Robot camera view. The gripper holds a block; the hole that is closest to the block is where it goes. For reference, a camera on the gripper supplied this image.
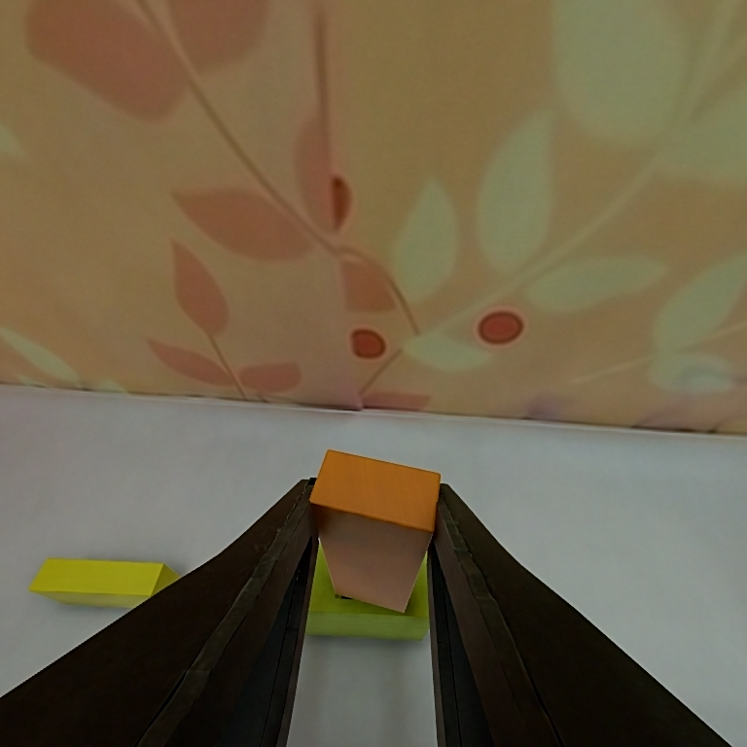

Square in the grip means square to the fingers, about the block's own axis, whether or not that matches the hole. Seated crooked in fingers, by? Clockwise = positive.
+10°

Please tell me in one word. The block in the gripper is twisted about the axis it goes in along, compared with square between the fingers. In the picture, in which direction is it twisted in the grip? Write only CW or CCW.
CW

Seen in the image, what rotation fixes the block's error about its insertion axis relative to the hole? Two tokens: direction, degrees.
anticlockwise 11

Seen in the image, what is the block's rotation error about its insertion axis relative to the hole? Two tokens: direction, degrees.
clockwise 11

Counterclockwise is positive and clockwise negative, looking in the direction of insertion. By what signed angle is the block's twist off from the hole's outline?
-11°

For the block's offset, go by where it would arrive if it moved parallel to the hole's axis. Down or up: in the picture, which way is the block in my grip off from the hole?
down

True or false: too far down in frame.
True
